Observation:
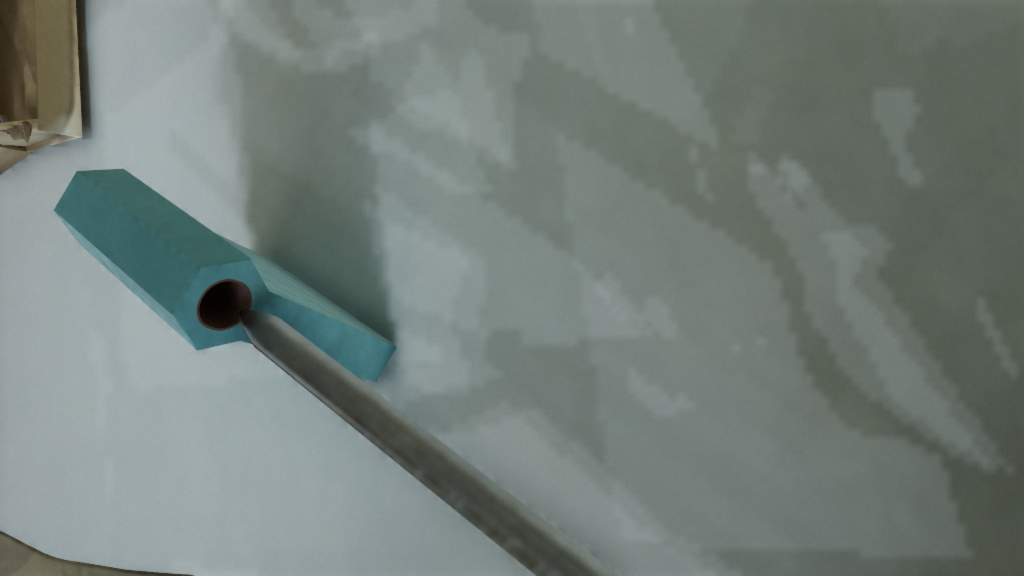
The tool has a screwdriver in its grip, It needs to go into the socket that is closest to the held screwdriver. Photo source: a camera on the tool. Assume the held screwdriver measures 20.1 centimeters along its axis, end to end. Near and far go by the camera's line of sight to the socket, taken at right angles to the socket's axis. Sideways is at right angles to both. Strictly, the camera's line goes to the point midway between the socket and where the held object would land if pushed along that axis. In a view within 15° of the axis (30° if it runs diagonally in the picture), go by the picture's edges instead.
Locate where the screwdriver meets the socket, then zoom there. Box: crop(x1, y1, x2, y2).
crop(170, 210, 360, 400)
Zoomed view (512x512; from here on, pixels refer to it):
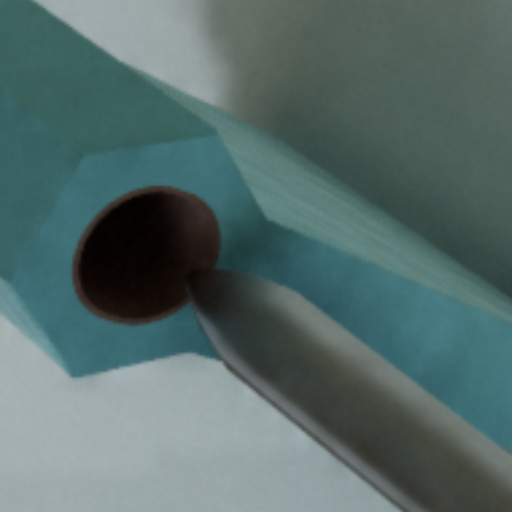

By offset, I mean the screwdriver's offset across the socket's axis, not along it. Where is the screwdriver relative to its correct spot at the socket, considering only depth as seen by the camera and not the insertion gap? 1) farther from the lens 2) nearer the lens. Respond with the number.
1

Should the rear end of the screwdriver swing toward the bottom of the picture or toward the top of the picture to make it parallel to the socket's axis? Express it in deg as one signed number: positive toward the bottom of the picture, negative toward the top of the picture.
0

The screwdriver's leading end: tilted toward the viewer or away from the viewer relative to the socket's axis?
Toward

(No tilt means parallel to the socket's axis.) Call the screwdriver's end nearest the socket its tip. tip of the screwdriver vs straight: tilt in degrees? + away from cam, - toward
-4°

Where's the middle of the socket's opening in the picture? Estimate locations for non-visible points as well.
(148, 256)

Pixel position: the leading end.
(195, 277)

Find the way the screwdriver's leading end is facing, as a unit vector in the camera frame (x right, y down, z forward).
[-0.74, -0.43, 0.52]

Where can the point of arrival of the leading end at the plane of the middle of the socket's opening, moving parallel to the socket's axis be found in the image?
(191, 274)
